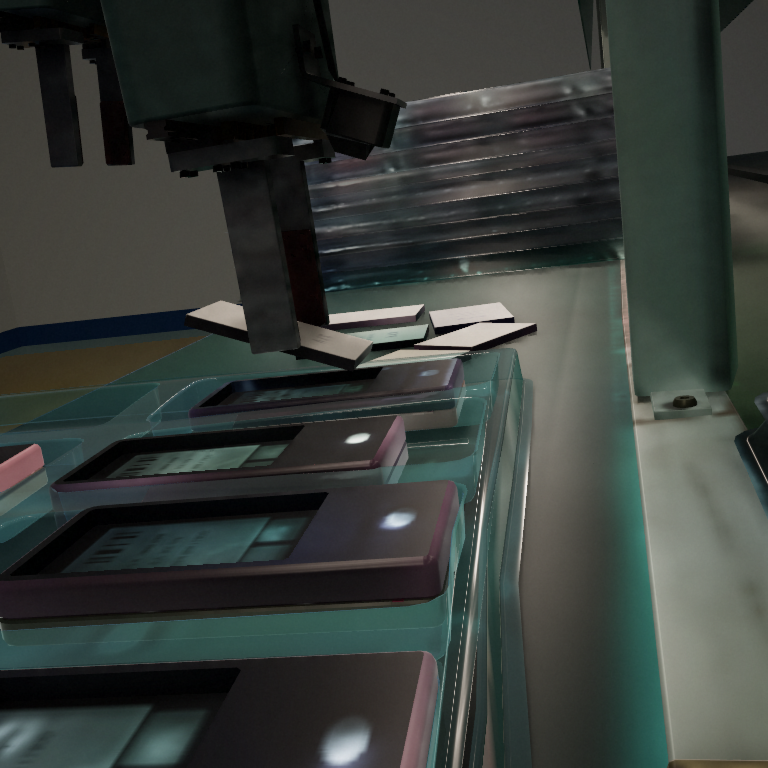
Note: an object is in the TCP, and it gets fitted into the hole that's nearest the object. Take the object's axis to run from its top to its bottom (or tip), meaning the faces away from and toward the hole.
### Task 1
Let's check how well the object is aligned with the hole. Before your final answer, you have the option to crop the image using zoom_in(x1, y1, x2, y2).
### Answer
zoom_in(90, 140, 450, 500)
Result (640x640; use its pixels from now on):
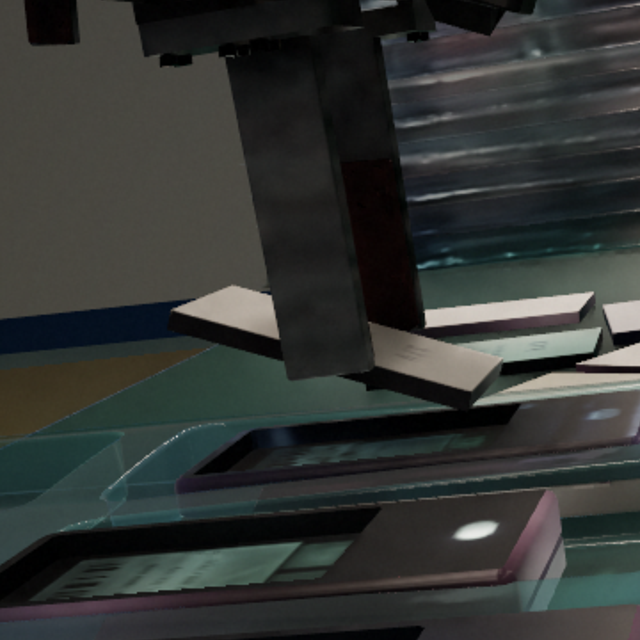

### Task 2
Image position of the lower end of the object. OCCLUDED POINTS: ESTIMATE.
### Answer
x=340, y=354

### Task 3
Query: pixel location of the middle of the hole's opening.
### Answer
x=363, y=438

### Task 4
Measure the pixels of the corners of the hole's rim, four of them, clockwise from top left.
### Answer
x=189, y=476, x=250, y=430, x=523, y=403, x=492, y=447

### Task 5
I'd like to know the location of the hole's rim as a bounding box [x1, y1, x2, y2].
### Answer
[189, 403, 523, 476]

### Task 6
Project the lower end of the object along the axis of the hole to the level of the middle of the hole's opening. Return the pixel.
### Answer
x=355, y=448

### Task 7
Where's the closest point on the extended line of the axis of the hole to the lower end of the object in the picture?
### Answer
x=348, y=346

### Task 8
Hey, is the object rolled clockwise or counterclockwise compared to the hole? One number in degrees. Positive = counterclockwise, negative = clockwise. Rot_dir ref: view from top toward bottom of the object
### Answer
0

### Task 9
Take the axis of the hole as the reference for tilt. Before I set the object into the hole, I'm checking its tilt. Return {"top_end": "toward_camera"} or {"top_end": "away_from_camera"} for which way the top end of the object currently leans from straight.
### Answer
{"top_end": "toward_camera"}

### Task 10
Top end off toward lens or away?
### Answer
toward

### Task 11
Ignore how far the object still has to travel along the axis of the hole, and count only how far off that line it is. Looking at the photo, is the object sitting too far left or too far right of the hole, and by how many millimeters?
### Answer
Too far left, 2.1 mm

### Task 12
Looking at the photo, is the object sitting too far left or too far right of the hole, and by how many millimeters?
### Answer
Too far left, 2.1 mm

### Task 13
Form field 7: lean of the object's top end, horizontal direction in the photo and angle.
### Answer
Right, 21°

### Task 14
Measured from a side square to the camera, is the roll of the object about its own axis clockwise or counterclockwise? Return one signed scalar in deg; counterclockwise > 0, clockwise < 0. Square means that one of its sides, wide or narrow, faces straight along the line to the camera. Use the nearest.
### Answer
-12

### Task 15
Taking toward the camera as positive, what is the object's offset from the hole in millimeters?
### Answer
10.0 mm

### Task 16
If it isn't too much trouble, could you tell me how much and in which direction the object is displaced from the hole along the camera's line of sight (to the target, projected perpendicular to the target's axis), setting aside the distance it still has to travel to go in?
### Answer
10.0 mm toward the camera
